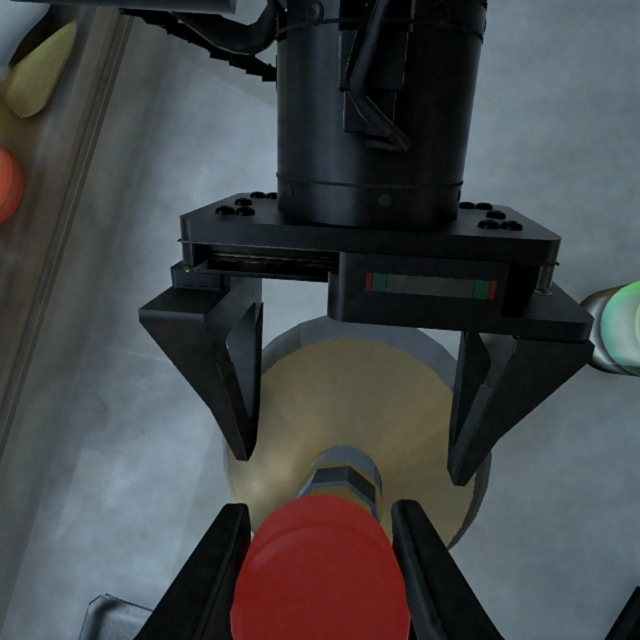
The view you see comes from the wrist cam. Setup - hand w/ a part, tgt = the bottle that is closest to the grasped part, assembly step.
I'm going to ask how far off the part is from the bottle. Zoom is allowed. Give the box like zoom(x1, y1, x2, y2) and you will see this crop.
zoom(180, 380, 440, 640)
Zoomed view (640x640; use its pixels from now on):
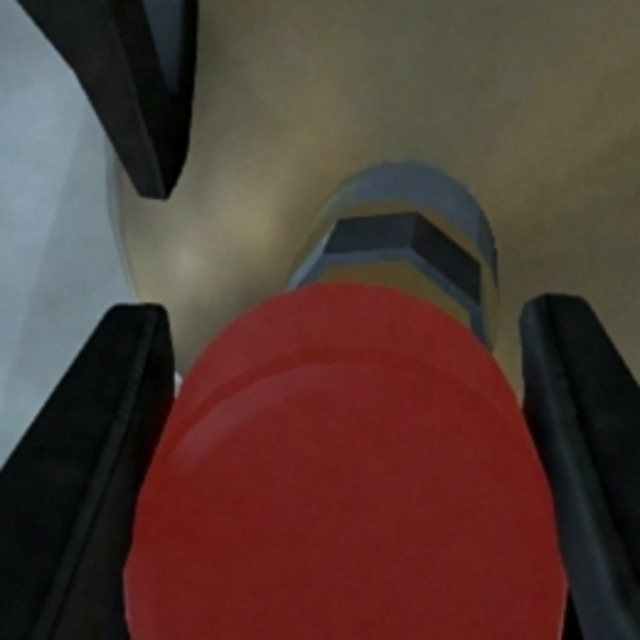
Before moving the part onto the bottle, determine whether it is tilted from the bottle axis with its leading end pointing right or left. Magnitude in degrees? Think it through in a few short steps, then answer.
Leading end at (345, 461)
20 mm back along its center line: (345, 591)
If it were straight, that would be at (313, 596)
The difference has a component of 30.1 px right
At about 14.43 px/mm, that's 30.1 / 14.43 = 2.1 mm
Its rear end leans asin(2.1 / 20) = 6° that way, so its leading end points left
Answer: left, 6°
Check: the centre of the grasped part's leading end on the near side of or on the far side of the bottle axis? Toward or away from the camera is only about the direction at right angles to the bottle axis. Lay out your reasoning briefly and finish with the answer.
Leading end at (345, 461), bottle at (378, 361)
Gap along the axis ≈ 30.6 mm
Pushed straight on, it lands at (376, 334)
Its miss has a component of 25.8 px to the near side
Scale that way ≈ 8.86 px/mm
Offset = 25.8 / 8.86 = 2.9 mm
Answer: near side
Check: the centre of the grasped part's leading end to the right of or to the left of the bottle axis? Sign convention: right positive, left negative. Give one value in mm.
-0.9
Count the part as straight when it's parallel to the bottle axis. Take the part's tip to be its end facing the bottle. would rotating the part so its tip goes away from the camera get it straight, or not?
no
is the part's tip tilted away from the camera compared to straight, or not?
yes
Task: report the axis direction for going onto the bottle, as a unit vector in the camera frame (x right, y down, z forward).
[0.12, 0.06, 0.99]
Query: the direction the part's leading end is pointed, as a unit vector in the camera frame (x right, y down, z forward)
[0.00, 0.08, 1.00]
